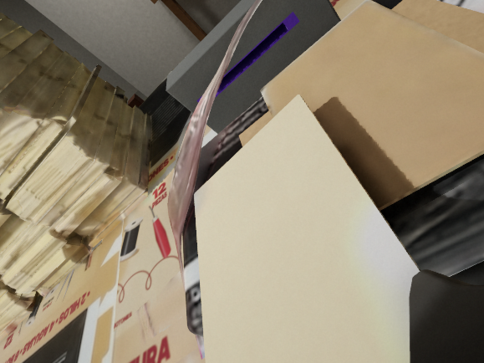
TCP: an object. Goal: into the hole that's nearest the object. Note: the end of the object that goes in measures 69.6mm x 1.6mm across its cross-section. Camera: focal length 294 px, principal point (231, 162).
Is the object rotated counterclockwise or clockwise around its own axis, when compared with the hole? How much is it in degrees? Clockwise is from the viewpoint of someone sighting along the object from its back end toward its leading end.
counterclockwise, 6°
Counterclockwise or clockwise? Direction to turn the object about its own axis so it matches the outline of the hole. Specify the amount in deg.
clockwise, 6°
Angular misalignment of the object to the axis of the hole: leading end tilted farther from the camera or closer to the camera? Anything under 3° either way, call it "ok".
ok
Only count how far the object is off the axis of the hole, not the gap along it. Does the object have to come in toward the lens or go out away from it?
out
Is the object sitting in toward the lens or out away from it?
in
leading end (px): (242, 149)
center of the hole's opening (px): (244, 63)
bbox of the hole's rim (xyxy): [205, 22, 288, 99]
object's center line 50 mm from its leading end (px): (267, 242)
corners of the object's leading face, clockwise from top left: (193, 193), (298, 93), (301, 95), (196, 194)
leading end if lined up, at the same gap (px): (281, 148)
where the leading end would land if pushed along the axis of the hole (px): (219, 63)
